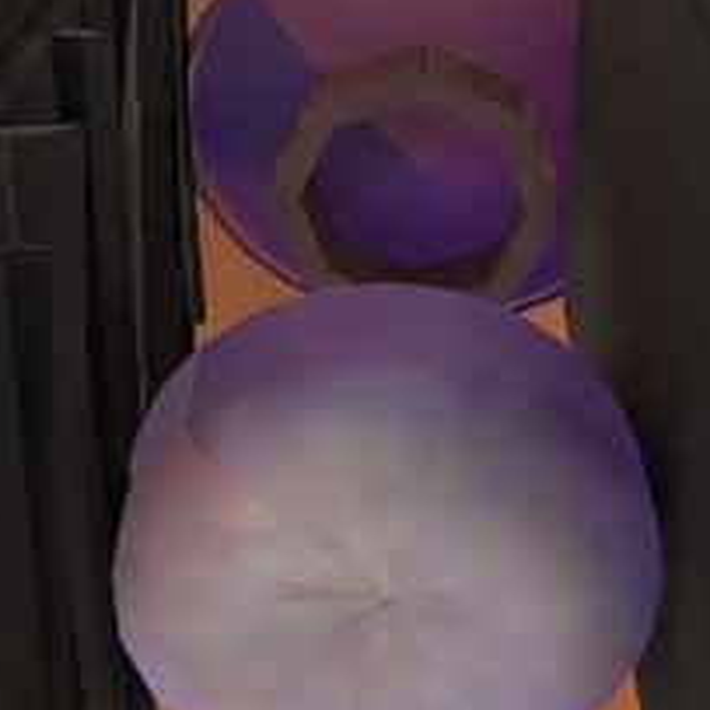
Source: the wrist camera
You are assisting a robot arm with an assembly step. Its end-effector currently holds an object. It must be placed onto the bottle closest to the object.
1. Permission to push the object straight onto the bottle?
No. Tilt the object's back end 4.7° to the left and 4.4° further from the camera, pivoting on its leading end. Then guide it straight on.
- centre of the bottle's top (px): (413,206)
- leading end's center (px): (387,476)
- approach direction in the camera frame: [0.05, -0.35, 0.94]
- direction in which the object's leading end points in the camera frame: [-0.04, -0.28, 0.96]
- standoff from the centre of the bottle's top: 21.0 mm
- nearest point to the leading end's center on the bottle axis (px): (374,471)
